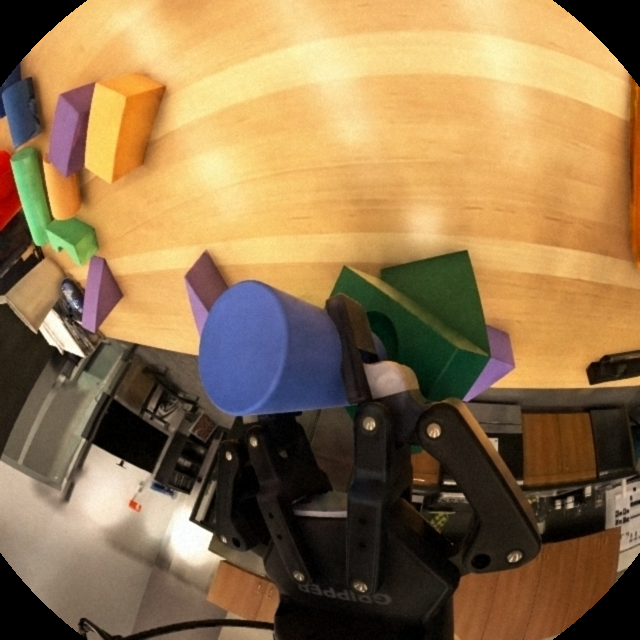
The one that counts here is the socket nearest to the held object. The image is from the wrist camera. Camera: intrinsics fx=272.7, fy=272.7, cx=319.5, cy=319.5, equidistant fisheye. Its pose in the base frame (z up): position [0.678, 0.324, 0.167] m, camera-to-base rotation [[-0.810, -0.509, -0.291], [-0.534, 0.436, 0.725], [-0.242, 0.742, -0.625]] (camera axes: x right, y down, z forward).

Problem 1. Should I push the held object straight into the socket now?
Not yet. Swing the held object's tail end 25.4° away from the viewer, pivoting on its leading end. Move the held object 8 mm toward the top of the picture. Then push it straight in.
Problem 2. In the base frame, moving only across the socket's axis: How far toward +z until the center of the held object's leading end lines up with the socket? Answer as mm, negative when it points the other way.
-7
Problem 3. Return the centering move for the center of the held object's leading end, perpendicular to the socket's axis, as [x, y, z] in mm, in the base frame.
[2.6, -3.1, -6.7]
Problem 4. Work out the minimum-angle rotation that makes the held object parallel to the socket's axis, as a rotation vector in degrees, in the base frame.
[-9, 9, 22]
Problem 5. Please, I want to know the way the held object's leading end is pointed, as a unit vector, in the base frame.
[-0.78, 0.40, -0.47]
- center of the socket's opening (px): (367, 352)
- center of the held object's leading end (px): (351, 365)
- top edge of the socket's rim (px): (373, 310)
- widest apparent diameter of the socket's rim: 84 px
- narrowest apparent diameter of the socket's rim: 55 px
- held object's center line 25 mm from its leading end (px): (326, 360)
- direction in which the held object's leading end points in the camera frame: [0.54, 0.22, 0.81]
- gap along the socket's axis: 9 mm
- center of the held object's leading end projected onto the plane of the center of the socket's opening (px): (364, 367)
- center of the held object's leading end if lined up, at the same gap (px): (353, 349)
